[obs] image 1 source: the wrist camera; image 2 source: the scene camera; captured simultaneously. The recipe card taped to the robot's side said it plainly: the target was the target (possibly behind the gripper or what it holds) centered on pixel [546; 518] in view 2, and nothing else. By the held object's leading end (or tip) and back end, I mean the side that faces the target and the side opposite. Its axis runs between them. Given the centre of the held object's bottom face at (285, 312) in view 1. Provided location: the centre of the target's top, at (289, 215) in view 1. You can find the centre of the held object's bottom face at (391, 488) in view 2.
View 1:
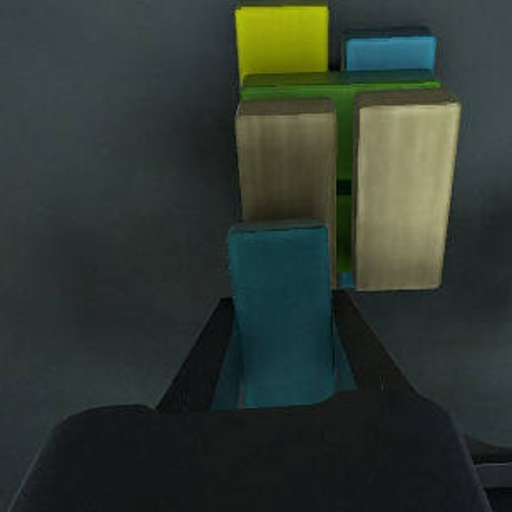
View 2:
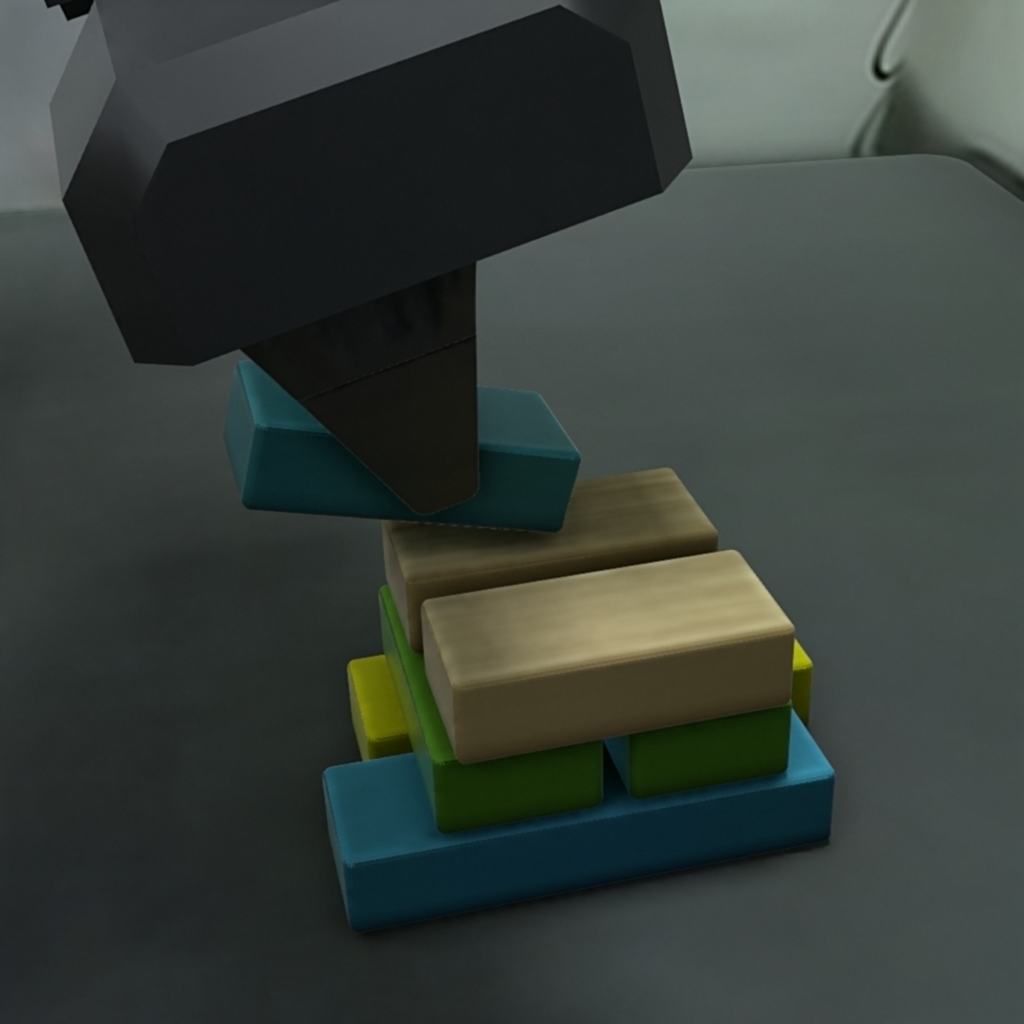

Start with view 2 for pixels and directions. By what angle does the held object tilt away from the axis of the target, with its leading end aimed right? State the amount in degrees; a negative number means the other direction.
-15
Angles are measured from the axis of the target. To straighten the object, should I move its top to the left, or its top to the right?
Top to the left
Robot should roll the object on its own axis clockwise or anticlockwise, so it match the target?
clockwise
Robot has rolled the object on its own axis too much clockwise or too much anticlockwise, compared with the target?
anticlockwise
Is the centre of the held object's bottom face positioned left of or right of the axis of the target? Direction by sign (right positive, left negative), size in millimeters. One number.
-26.9
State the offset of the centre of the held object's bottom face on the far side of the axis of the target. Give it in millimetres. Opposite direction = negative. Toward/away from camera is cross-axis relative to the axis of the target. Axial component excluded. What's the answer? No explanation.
-3.1
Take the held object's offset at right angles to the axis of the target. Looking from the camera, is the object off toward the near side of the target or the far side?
Near side
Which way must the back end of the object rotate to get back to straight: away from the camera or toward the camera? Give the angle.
Toward the camera, 2°
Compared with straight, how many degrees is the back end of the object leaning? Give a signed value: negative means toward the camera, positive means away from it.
+2°
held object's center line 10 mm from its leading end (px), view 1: (285, 324)
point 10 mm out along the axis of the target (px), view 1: (289, 231)
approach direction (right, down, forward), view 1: [0.01, -0.60, 0.80]
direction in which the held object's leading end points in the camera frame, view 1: [0.01, -0.36, 0.93]
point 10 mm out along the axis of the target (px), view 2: (545, 468)
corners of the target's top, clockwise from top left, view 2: (378, 506), (672, 462), (722, 530), (405, 581)
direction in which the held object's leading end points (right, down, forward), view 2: [-0.23, 0.87, 0.43]
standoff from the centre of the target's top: 9.4 mm
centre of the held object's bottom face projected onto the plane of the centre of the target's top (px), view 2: (394, 535)
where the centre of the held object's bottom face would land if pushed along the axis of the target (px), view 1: (285, 295)
